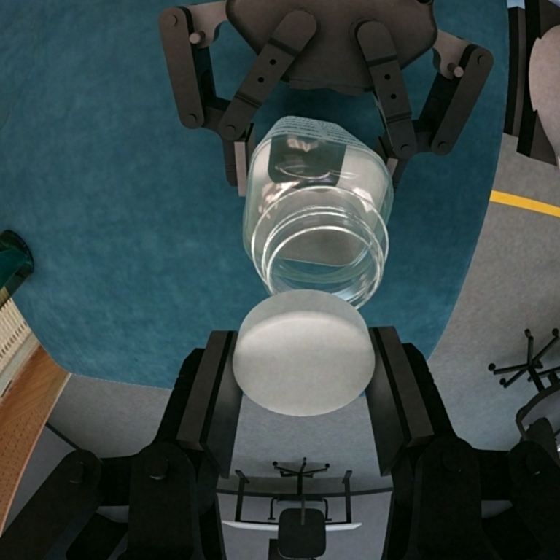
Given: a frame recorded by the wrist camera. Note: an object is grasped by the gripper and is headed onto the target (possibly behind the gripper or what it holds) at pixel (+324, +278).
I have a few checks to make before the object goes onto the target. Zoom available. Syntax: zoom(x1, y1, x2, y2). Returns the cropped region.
zoom(200, 130, 490, 420)
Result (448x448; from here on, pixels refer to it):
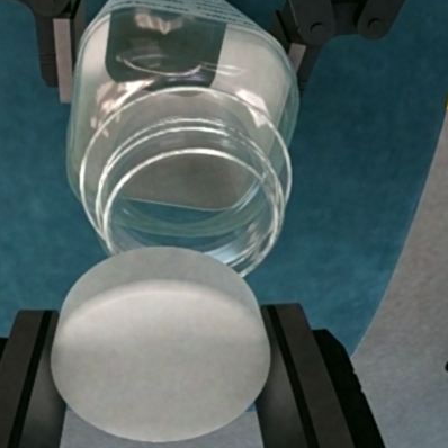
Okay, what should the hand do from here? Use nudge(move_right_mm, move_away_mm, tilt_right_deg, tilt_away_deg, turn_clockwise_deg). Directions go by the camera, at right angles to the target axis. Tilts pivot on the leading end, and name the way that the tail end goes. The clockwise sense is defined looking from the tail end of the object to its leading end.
nudge(7.0, -18.3, -1, 11, 0)
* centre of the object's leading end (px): (160, 335)
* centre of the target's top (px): (191, 229)
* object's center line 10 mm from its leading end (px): (160, 371)
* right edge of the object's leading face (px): (260, 327)
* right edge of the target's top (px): (280, 223)
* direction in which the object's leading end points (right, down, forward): [0.05, -0.43, 0.90]
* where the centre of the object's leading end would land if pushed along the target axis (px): (159, 303)
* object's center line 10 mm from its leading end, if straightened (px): (160, 378)
